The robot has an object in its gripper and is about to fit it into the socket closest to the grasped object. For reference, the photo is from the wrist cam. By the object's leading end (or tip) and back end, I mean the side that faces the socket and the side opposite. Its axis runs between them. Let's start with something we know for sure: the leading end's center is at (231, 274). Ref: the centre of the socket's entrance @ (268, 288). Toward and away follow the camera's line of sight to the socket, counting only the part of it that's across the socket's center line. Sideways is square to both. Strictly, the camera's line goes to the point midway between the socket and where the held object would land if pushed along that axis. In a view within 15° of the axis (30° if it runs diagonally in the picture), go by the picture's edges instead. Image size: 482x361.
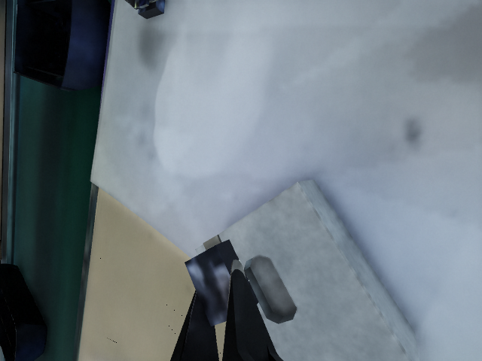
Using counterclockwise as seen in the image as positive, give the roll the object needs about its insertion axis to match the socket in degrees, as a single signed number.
2
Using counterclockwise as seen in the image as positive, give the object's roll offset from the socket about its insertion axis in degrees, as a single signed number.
-2
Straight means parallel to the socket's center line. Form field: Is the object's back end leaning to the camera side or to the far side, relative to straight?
The back end leans 3° to the camera side.
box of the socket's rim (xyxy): [244, 255, 295, 323]
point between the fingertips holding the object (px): (219, 269)
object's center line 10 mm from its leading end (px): (217, 283)
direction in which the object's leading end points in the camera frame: [0.51, -0.02, 0.86]
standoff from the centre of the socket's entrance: 31 mm
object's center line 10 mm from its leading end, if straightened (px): (216, 283)
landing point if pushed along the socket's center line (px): (264, 252)
